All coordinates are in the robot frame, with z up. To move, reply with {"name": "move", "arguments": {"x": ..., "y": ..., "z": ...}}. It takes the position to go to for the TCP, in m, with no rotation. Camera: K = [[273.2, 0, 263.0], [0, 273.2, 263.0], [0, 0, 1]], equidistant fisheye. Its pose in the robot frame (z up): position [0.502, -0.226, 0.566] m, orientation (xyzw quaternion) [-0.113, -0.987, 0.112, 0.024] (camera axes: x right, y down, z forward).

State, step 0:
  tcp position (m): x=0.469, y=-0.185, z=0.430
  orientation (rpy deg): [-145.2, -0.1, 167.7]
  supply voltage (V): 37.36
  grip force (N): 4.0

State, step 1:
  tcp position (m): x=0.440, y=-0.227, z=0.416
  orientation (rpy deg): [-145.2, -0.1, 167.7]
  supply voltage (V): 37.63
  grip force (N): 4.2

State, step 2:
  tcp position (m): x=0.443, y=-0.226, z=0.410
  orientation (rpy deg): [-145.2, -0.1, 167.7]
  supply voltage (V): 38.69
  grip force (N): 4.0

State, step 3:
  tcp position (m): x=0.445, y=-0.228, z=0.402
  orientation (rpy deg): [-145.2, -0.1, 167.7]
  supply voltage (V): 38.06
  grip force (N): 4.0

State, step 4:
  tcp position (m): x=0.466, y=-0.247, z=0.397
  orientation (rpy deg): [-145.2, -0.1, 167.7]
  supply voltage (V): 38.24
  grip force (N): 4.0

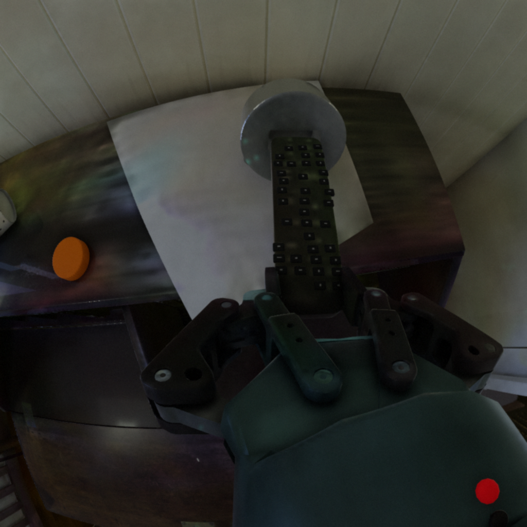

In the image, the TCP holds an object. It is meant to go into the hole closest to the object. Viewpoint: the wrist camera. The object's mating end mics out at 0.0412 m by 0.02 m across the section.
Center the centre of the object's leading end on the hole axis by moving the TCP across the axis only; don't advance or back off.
{"name": "move", "arguments": {"x": 0.466, "y": -0.247, "z": 0.397}}
